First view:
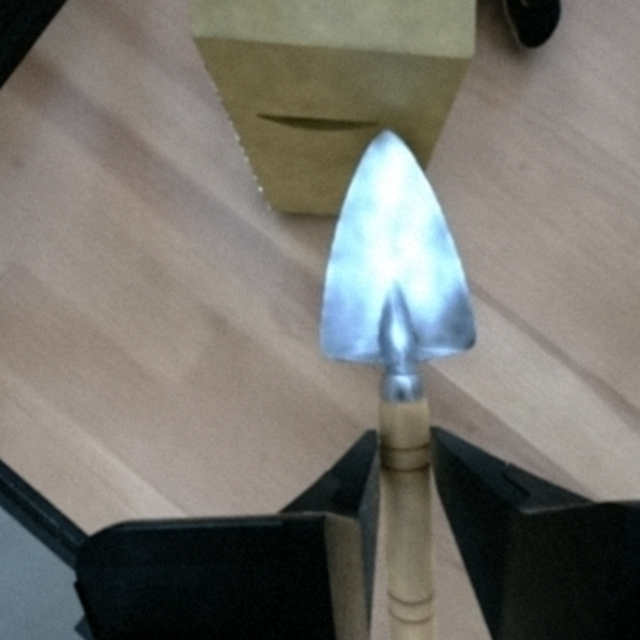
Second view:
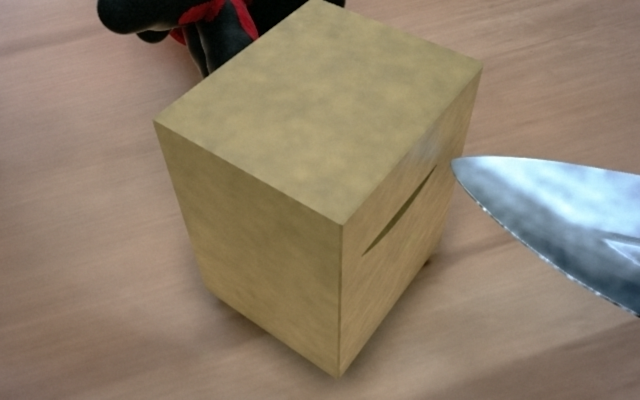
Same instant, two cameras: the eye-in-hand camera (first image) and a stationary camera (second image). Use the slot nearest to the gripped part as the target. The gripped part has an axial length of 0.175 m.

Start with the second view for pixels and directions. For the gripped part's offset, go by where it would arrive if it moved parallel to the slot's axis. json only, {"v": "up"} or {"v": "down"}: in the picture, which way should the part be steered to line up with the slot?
{"v": "down"}
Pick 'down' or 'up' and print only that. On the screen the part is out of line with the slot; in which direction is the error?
up
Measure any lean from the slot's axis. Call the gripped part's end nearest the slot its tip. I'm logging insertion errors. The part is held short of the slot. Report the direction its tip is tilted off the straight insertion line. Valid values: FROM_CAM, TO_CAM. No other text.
TO_CAM
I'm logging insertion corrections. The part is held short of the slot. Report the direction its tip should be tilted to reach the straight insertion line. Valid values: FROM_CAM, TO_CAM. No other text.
FROM_CAM
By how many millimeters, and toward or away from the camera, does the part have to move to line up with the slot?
11 mm toward the camera.
